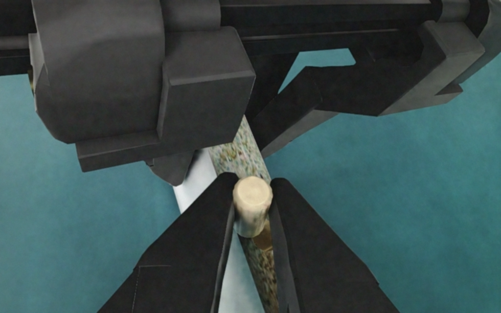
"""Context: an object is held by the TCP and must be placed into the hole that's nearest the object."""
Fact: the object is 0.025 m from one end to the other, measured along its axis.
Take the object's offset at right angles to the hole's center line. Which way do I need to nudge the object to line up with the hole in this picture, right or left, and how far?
Right, 6.6 mm
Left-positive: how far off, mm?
6.6 mm
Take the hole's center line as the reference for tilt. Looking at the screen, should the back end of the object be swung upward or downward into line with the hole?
upward
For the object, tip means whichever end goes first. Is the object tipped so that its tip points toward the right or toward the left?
Its tip points toward the right.
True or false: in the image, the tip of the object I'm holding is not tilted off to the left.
True
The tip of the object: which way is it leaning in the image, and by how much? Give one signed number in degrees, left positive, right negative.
-15°
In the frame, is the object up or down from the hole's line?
It's up from the line in the frame.
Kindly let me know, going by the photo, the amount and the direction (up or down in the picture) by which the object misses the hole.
Up, 1.2 mm
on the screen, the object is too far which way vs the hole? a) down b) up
b
